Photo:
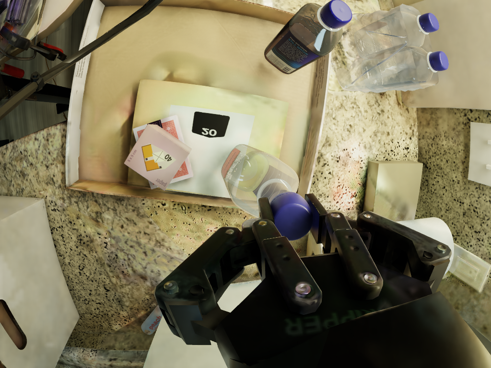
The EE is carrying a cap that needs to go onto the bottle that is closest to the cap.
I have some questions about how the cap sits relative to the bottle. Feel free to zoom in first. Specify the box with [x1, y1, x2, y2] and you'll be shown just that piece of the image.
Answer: [230, 140, 330, 240]
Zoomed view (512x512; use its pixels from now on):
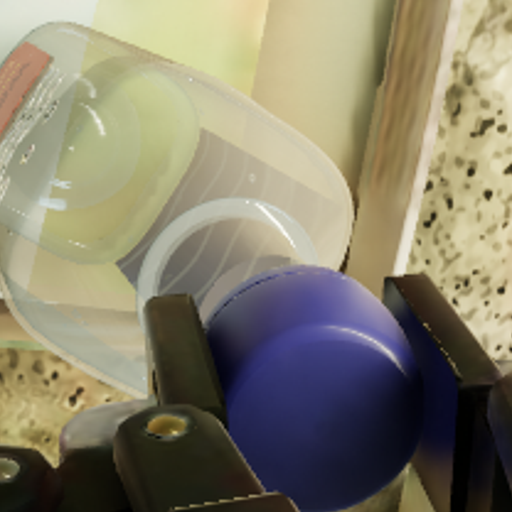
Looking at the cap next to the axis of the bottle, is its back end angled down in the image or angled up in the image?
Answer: down
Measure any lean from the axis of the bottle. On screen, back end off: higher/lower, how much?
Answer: Lower, 5.0°
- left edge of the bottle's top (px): (195, 330)
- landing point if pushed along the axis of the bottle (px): (256, 320)
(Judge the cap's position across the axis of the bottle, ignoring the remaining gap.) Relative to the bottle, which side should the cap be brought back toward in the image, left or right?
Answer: Right
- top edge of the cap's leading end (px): (299, 261)
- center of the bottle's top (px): (265, 325)
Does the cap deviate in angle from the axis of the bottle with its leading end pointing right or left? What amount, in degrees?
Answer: 9.8° right
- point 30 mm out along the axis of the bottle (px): (338, 396)
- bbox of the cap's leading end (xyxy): [192, 261, 389, 443]
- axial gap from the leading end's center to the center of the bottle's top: 16.3 mm
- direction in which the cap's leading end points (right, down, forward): [-0.01, -0.33, 0.95]
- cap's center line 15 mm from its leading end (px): (312, 404)
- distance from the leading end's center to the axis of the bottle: 1.9 mm
